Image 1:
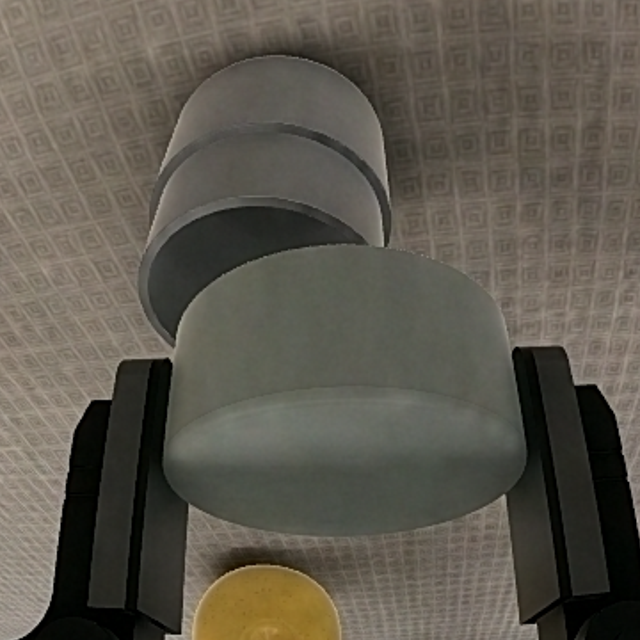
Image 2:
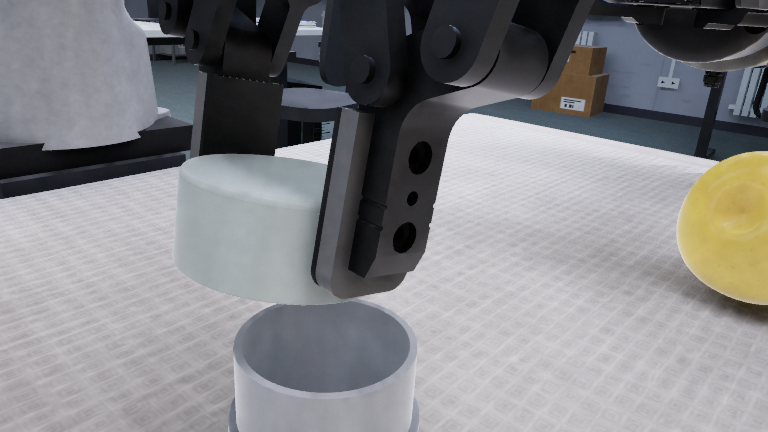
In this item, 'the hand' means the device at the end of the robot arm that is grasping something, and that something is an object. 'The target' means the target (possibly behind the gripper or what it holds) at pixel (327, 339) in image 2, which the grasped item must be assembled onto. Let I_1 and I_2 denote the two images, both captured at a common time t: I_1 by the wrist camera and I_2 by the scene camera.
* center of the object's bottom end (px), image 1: (342, 353)
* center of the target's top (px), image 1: (261, 299)
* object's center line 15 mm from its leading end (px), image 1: (344, 440)
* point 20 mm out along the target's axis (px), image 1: (253, 387)
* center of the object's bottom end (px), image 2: (281, 262)
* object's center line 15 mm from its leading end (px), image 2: (289, 204)
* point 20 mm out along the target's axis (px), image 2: (328, 266)
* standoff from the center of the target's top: 17 mm
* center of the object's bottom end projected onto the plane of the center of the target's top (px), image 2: (282, 319)
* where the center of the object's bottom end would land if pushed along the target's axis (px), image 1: (341, 281)

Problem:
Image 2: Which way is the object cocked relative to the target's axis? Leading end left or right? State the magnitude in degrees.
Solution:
7.1° left

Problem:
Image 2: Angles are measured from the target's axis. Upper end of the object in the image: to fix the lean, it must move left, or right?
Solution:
left

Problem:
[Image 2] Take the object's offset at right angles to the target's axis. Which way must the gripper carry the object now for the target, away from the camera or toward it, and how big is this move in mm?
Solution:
Toward the camera, 10 mm.

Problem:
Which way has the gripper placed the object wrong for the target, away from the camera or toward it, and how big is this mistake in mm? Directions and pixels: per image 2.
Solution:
Away from the camera, 10 mm.

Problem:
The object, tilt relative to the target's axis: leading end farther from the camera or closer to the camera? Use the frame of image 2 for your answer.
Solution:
closer
